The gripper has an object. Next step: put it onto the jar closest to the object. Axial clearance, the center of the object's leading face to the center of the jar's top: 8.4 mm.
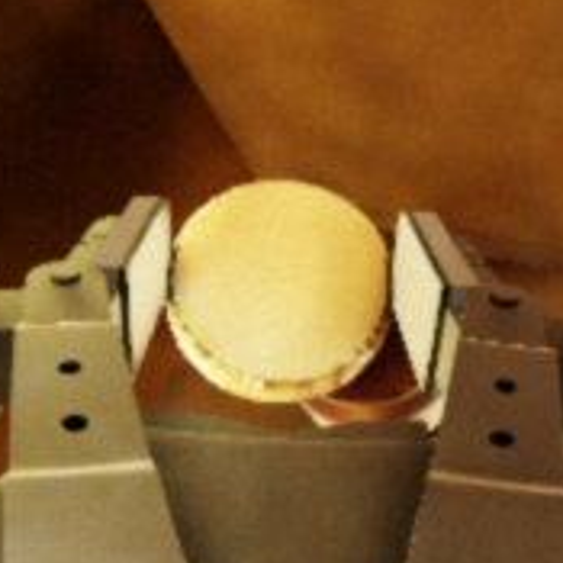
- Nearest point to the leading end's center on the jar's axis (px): (358, 294)
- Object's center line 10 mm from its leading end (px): (280, 277)
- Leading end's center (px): (279, 294)
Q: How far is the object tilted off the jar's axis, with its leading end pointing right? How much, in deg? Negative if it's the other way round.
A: -13
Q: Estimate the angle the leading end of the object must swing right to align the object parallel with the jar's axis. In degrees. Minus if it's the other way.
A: 13
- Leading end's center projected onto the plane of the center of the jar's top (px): (286, 306)
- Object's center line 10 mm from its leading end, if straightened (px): (269, 276)
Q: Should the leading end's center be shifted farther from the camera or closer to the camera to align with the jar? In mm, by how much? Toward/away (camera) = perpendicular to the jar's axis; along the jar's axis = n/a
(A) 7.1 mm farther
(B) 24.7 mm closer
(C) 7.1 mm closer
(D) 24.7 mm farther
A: C
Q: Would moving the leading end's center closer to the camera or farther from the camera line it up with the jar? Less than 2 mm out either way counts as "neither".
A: Closer
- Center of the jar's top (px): (361, 307)
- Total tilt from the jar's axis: 14 degrees
